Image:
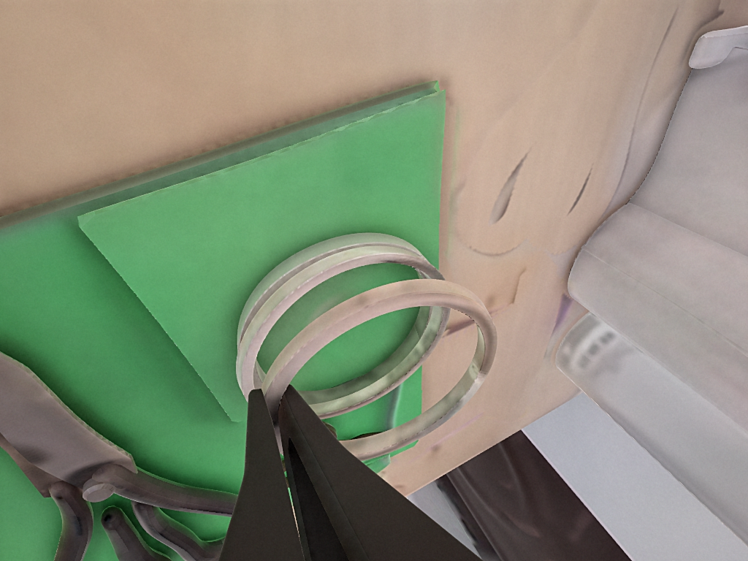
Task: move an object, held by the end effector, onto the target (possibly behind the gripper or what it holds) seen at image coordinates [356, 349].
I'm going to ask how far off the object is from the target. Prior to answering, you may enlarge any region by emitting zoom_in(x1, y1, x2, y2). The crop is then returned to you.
zoom_in(140, 121, 580, 561)
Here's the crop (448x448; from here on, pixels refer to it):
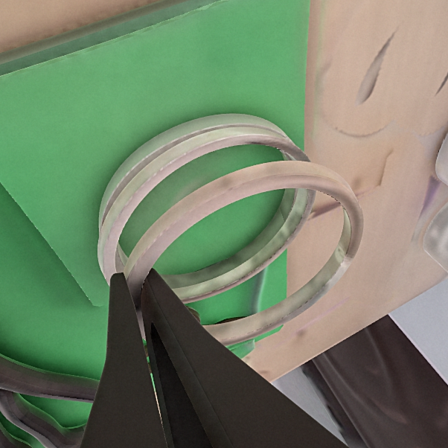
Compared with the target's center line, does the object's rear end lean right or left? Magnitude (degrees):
Left, 5°
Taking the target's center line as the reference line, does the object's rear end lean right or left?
Left
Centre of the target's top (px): (220, 232)
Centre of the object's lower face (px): (249, 260)
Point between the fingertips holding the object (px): (131, 282)
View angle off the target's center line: 52°
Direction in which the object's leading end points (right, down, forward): [-0.37, -0.60, 0.70]
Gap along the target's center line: 17.3 mm
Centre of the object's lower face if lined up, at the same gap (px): (241, 265)
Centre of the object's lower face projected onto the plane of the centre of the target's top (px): (228, 227)
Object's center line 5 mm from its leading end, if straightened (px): (256, 271)
